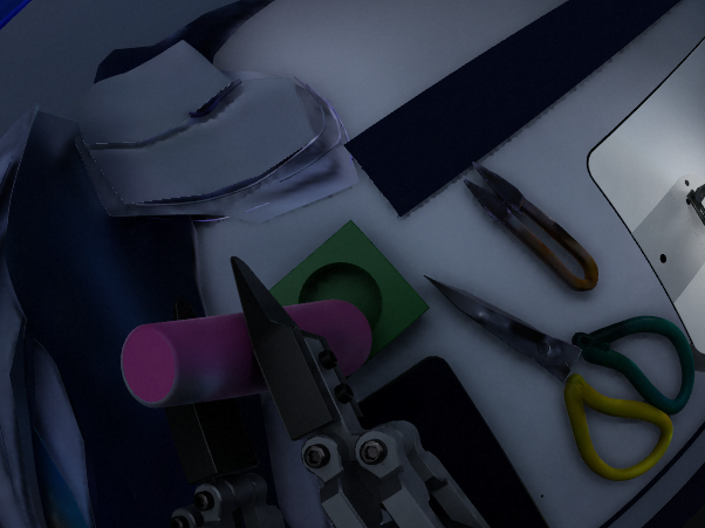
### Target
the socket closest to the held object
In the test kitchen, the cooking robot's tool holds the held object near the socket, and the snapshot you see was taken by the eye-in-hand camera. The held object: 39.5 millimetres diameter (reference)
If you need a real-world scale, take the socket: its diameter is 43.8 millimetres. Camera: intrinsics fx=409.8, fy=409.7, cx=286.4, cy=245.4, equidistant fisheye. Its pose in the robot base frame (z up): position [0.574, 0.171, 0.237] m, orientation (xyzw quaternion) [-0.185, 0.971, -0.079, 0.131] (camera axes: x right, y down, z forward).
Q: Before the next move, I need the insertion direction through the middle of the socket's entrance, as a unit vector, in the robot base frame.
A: [0.00, 0.00, -1.00]

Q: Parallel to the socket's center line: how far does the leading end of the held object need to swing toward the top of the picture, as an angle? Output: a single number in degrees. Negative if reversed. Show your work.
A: Leading end at (333, 339)
50 mm back along its center line: (291, 346)
If it were straight, that would be at (317, 341)
The difference has a component of 5.1 px toward the bottom of the picture
At about 2.62 px/mm, that's 5.1 / 2.62 = 1.9 mm
Its tail end leans asin(1.9 / 50) = 2° that way, so its leading end points toward the top of the picture
Final answer: -2

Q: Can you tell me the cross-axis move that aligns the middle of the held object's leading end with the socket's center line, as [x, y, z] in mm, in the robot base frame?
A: [4.5, -17.6, 0.0]

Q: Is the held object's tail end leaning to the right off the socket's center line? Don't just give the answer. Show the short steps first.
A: Leading end at (333, 339)
50 mm back along its center line: (291, 346)
If it were straight, that would be at (317, 341)
The difference has a component of 26.7 px to the left
At about 2.6 px/mm, that's 26.7 / 2.6 = 10.3 mm
Its tail end leans asin(10.3 / 50) = 12° that way, so its leading end points to the right
Final answer: no

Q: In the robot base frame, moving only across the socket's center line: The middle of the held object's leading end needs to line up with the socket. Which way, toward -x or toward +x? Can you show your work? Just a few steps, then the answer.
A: Move to the right ≈ 2.7 mm, along [-0.92, -0.39, 0.00]
Move toward the bottom of the picture ≈ -17.9 mm, along [-0.39, 0.92, 0.00]
x: 2.7 × -0.92 + -17.9 × -0.39 = 4.5 mm
Final answer: +x

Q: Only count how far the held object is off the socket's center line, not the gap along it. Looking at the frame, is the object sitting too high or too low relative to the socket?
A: Too low

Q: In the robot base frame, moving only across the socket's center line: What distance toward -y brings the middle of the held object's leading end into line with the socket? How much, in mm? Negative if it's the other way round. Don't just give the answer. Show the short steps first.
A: Move to the right ≈ 2.7 mm, along [-0.92, -0.39, 0.00]
Move toward the bottom of the picture ≈ -17.9 mm, along [-0.39, 0.92, 0.00]
y: 2.7 × -0.39 + -17.9 × 0.92 = -17.5 mm
Final answer: 17.5
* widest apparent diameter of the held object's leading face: 79 px
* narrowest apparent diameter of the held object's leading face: 75 px
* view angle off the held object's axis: 19°
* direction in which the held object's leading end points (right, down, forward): [0.42, 0.15, 0.89]

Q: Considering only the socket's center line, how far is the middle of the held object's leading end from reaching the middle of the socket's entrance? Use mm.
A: Can't tell exactly when looking along the axis: probably 0 to 15 mm. A look from the side would settle it.
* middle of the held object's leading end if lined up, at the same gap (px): (338, 302)
